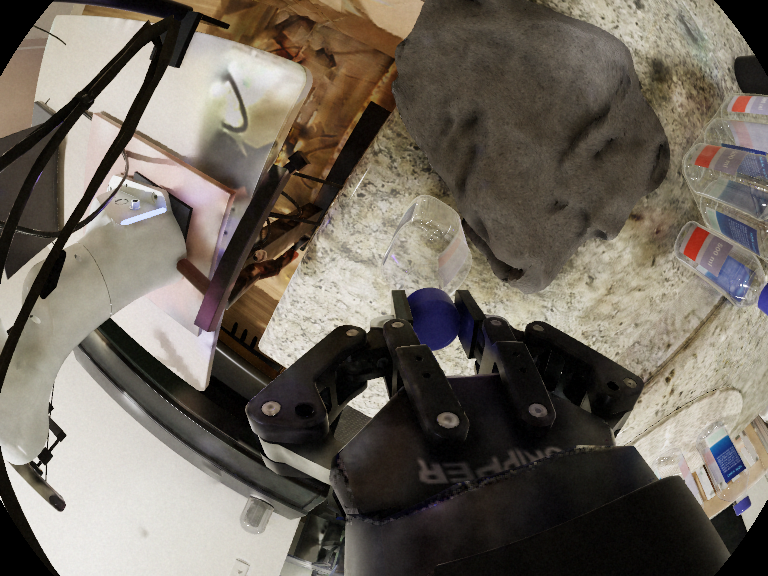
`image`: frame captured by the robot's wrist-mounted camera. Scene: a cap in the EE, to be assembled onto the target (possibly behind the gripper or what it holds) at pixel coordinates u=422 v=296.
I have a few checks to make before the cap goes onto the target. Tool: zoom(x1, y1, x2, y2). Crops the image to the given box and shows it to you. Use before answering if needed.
zoom(380, 260, 480, 360)
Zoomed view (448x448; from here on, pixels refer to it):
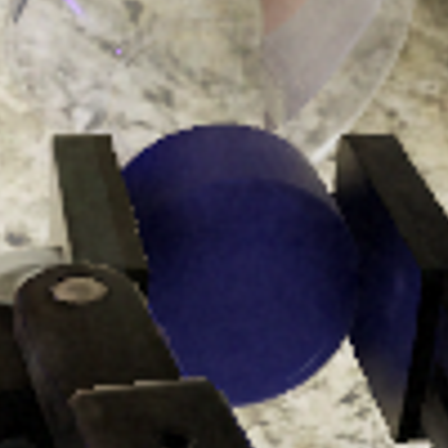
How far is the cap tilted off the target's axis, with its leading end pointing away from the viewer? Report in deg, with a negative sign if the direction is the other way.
5
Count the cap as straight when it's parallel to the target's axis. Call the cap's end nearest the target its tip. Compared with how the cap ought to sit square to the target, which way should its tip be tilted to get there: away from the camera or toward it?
Toward it
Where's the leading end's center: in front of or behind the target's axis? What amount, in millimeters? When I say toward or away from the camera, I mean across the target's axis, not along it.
3 mm behind
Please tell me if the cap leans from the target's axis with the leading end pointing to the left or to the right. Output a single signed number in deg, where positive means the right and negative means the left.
-12
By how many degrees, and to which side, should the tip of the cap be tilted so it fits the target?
12° to the right
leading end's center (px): (213, 234)
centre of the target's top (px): (191, 162)
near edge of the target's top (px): (199, 77)
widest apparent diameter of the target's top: 187 px
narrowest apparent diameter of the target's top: 163 px
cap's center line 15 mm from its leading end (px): (235, 291)
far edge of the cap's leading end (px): (204, 339)
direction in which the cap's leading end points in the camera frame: [-0.05, -0.38, 0.92]
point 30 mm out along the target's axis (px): (177, 284)
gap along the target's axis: 14 mm
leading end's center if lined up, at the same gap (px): (185, 214)
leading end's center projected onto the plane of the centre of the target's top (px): (217, 181)
